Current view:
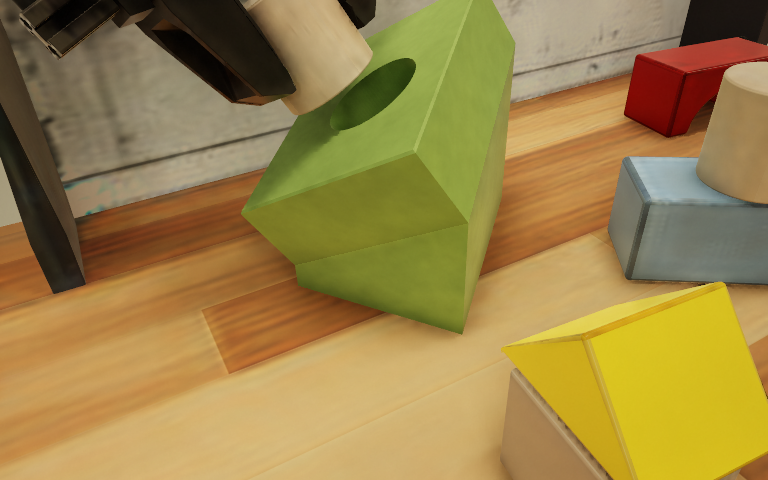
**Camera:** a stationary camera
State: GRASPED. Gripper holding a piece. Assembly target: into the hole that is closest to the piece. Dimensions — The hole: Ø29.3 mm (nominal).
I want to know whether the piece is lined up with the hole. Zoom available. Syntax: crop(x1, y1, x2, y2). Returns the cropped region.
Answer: crop(230, 0, 460, 230)
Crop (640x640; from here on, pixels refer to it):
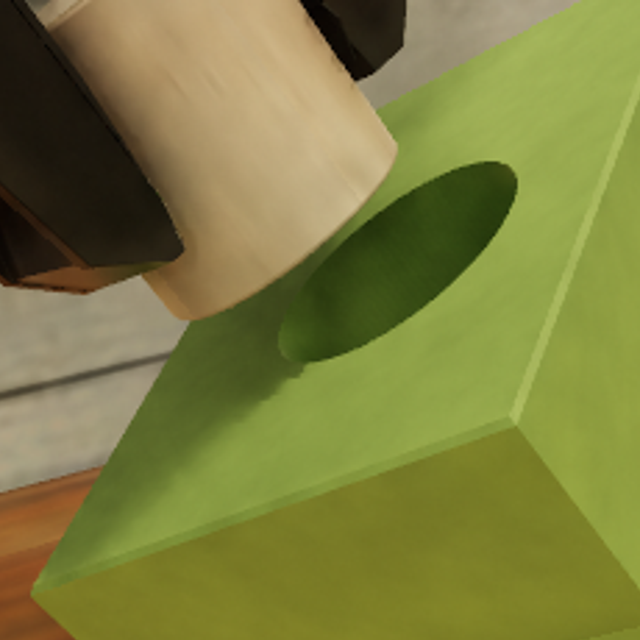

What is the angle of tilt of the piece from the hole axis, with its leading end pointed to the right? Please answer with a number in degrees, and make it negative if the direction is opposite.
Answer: -2

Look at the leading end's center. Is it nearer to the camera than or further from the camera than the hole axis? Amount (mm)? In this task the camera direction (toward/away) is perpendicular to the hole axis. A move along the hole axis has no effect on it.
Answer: further, 5.4 mm

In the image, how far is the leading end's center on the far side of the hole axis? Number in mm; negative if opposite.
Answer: 5.4

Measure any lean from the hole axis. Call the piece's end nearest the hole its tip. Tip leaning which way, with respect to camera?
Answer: Toward the camera.

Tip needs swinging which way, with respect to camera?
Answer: Away from the camera.

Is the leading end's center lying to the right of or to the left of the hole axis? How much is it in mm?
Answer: left, 6.9 mm

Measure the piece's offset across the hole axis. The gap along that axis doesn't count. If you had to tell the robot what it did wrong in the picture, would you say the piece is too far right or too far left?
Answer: I'd say it's too far left.
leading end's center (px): (285, 231)
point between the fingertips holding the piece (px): (238, 163)
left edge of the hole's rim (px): (281, 352)
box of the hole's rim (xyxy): [279, 161, 517, 363]
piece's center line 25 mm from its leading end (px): (124, 16)
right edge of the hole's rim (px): (509, 166)
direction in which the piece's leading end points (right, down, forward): [0.56, 0.68, 0.47]
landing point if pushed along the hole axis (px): (330, 288)
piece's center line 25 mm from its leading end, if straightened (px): (120, 23)
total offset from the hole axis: 8.8 mm
